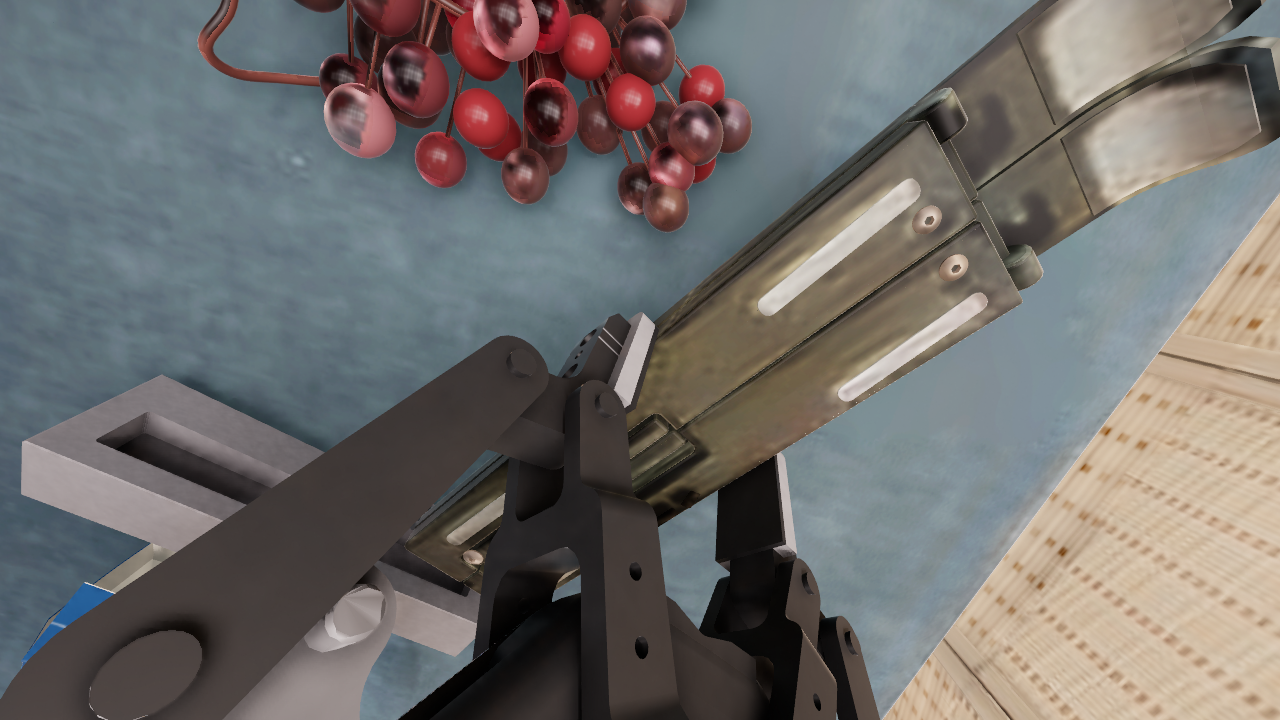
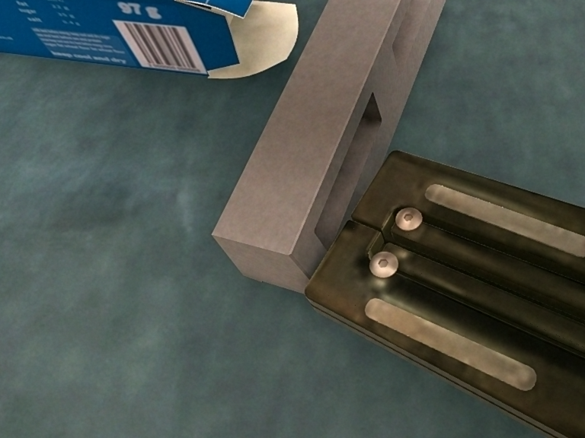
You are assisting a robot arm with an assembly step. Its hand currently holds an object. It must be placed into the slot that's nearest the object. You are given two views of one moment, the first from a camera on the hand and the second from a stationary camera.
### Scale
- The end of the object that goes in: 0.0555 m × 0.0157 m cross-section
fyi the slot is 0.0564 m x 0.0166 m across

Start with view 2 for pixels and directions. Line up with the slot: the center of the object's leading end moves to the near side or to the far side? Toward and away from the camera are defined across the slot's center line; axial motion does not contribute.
Far side
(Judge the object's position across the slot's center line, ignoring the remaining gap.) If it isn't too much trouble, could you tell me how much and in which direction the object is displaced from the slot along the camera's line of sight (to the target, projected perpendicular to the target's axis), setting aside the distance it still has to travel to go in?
11.5 mm toward the camera
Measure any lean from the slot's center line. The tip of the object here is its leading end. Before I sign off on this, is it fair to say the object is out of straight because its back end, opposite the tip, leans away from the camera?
No
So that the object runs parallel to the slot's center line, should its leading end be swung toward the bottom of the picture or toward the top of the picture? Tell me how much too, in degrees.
Down, 9 deg
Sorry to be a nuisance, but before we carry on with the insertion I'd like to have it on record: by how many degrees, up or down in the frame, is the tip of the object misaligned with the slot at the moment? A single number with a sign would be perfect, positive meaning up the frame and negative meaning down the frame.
+9°
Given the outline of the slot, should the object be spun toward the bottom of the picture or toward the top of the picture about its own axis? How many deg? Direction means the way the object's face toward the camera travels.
Down, 1 deg
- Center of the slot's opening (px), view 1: (412, 551)
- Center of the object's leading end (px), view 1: (468, 566)
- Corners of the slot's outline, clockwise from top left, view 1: (358, 505), (481, 561), (466, 597), (331, 540)
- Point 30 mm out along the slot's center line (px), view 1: (443, 512)
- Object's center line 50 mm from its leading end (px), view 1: (548, 509)
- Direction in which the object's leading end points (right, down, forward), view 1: [-0.74, 0.59, 0.33]
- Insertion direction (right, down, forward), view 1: [-0.61, 0.69, 0.39]
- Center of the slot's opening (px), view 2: (351, 170)
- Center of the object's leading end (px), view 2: (353, 228)
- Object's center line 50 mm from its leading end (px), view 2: (513, 295)
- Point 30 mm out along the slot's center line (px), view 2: (438, 185)
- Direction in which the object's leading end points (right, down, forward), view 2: [-0.79, -0.35, 0.51]
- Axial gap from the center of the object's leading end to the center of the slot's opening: 9.6 mm
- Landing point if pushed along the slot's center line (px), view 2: (326, 222)
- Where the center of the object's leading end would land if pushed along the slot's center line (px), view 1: (458, 577)
